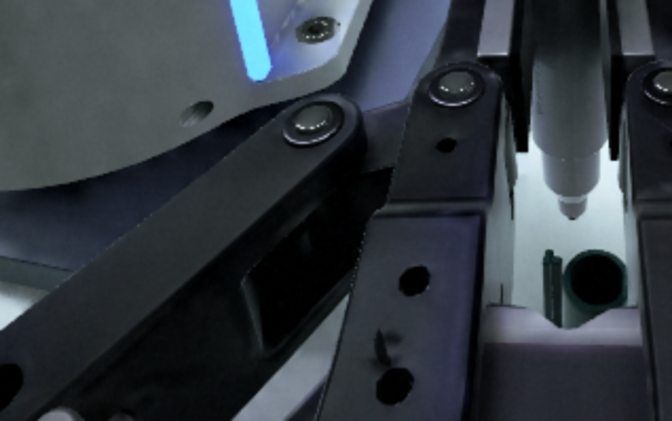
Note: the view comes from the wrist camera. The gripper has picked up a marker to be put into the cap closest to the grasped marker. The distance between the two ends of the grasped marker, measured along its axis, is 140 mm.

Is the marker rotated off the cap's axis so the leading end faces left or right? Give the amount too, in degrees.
right, 0.8 degrees
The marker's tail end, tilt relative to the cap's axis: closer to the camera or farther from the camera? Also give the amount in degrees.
farther, 0.4 degrees
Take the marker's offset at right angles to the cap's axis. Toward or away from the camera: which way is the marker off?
Away from the camera
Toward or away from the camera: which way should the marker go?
Toward the camera
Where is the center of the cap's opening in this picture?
(596, 279)
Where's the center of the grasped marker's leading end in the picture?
(572, 216)
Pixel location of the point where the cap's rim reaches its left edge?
(569, 278)
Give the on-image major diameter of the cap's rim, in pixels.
55 px
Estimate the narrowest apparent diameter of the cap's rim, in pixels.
51 px
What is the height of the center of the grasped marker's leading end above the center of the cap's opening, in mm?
16.5 mm
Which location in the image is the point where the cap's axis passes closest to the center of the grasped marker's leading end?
(597, 238)
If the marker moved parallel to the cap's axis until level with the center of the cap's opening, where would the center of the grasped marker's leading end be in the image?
(573, 257)
